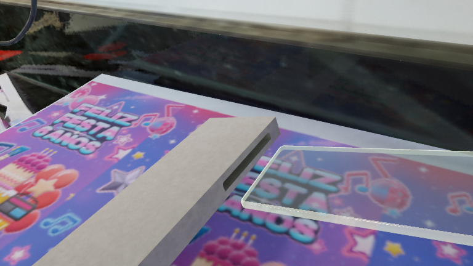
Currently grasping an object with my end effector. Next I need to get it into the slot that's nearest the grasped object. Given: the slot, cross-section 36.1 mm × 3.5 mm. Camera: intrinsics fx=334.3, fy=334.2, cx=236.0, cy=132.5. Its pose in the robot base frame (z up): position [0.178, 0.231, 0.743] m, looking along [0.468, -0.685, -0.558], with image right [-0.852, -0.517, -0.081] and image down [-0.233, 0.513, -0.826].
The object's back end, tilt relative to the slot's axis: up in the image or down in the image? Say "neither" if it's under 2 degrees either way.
neither
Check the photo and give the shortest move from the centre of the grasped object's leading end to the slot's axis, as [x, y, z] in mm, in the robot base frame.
[1.1, -2.9, 4.0]
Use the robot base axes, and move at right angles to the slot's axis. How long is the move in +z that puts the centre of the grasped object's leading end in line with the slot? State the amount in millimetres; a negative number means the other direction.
4.0
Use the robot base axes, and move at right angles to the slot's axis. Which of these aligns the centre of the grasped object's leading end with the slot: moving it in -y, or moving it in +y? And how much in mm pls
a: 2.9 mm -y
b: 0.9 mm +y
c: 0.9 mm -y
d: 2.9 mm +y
a
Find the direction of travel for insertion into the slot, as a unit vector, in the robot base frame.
[0.96, 0.00, -0.27]
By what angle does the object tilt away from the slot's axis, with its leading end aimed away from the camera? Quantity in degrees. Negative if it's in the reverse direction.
-1
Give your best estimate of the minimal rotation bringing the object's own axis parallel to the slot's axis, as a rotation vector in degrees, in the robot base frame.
[0, 1, -1]
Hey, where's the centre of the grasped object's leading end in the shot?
(262, 173)
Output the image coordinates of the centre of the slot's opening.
(249, 158)
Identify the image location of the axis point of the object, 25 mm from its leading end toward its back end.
(326, 178)
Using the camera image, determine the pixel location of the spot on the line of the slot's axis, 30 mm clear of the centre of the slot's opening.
(323, 163)
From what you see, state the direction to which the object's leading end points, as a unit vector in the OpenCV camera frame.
[-0.81, -0.01, 0.59]
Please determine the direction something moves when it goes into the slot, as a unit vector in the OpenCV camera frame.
[-0.80, 0.00, 0.60]
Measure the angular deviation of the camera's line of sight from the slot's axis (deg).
55 degrees
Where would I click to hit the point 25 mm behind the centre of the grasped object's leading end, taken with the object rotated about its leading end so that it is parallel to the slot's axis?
(326, 178)
